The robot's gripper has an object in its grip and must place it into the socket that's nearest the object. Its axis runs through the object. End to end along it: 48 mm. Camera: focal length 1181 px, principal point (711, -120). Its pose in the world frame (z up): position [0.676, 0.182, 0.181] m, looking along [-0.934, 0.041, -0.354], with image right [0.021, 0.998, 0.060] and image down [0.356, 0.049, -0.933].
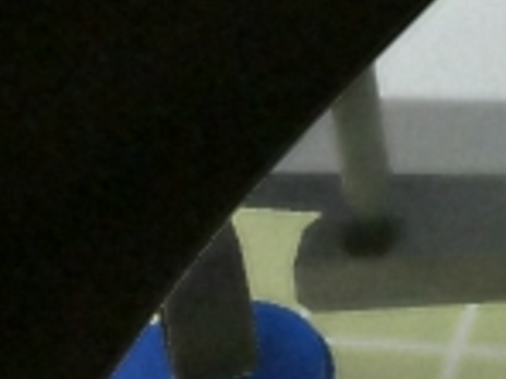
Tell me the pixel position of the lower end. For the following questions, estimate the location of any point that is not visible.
(374, 219)
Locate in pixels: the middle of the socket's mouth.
(369, 236)
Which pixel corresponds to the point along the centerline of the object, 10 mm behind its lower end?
(362, 145)
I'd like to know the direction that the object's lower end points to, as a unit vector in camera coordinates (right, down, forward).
[0.03, 0.93, 0.36]
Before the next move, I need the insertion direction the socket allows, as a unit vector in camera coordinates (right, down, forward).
[-0.06, 0.93, 0.35]
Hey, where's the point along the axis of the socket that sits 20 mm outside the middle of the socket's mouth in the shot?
(361, 84)
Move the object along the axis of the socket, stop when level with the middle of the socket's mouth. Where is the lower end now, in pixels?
(374, 233)
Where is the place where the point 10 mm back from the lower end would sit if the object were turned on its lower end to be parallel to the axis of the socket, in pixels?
(370, 144)
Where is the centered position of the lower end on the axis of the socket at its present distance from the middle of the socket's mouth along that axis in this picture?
(368, 221)
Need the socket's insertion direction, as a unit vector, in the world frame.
[0.00, 0.00, -1.00]
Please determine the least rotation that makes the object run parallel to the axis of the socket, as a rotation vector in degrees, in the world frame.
[-5, 0, 0]
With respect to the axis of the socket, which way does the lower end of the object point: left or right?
right
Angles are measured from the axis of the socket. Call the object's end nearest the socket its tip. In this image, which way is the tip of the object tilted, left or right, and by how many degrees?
Right, 5.2 degrees
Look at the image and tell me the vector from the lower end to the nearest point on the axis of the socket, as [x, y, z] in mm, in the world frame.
[0.4, -0.5, 0.0]
